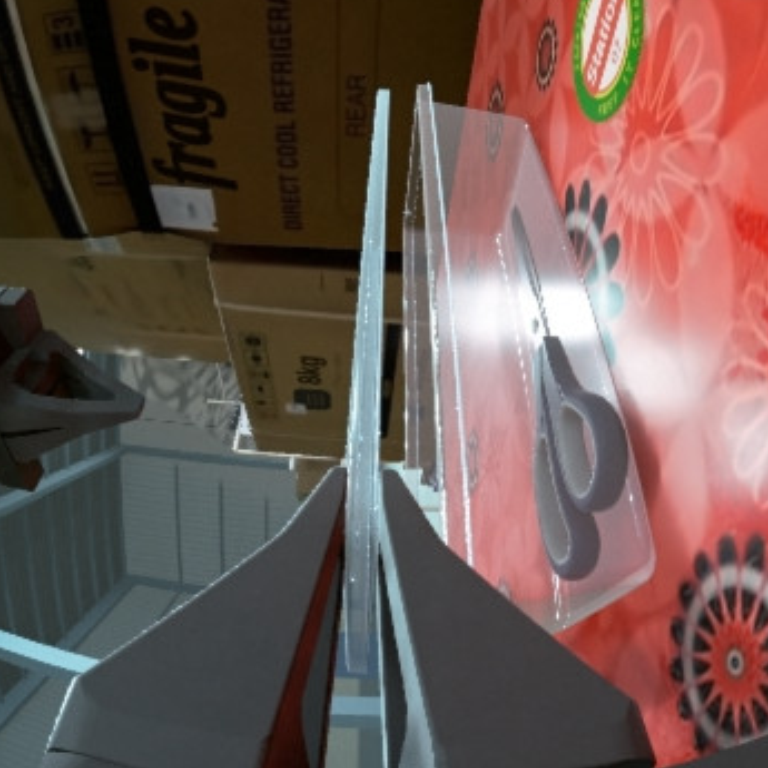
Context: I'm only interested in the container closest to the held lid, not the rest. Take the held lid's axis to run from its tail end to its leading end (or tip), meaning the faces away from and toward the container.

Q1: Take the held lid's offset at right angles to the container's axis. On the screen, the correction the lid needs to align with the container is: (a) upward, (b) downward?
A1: (b) downward
